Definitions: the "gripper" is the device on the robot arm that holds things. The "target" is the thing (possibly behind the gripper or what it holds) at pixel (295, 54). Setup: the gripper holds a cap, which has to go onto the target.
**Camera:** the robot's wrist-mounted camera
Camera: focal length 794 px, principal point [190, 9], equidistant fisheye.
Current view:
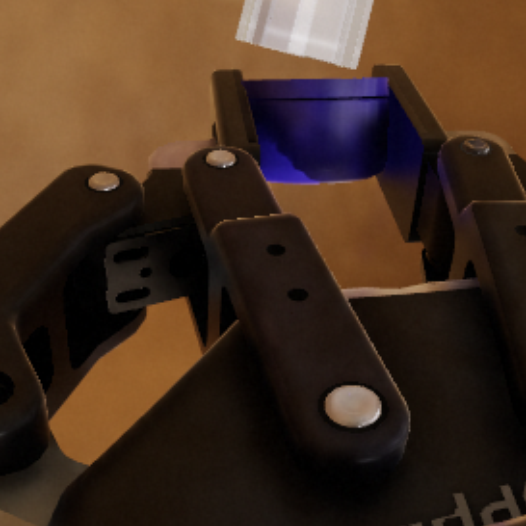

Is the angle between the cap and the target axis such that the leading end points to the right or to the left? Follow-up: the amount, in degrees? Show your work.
Leading end at [313, 79]
20 mm back along its center line: [313, 176]
If it were straight, that would be at [288, 173]
The difference has a component of 25.5 px to the right
At about 4.86 px/mm, that's 25.5 / 4.86 = 5.2 mm
Its back end leans asin(5.2 / 20) = 15° that way, so its leading end points to the left
So: 15° left
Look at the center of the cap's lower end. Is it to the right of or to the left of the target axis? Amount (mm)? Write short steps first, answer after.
Leading end at [313, 79], target at [295, 54]
Gap along the axis ≈ 4.0 mm
Pushed straight on, it lands at [318, 60]
Its miss has a component of 23.7 px to the right
Scale that way ≈ 4.88 px/mm
Offset = 23.7 / 4.88 = 4.9 mm
So: 4.9 mm right
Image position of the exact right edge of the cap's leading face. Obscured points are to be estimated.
[387, 77]
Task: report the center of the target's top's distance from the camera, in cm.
16.3 cm
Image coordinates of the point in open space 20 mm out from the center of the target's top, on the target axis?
[270, 148]
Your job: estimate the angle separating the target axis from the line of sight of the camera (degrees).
89
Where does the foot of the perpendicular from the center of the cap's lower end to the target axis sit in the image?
[290, 73]
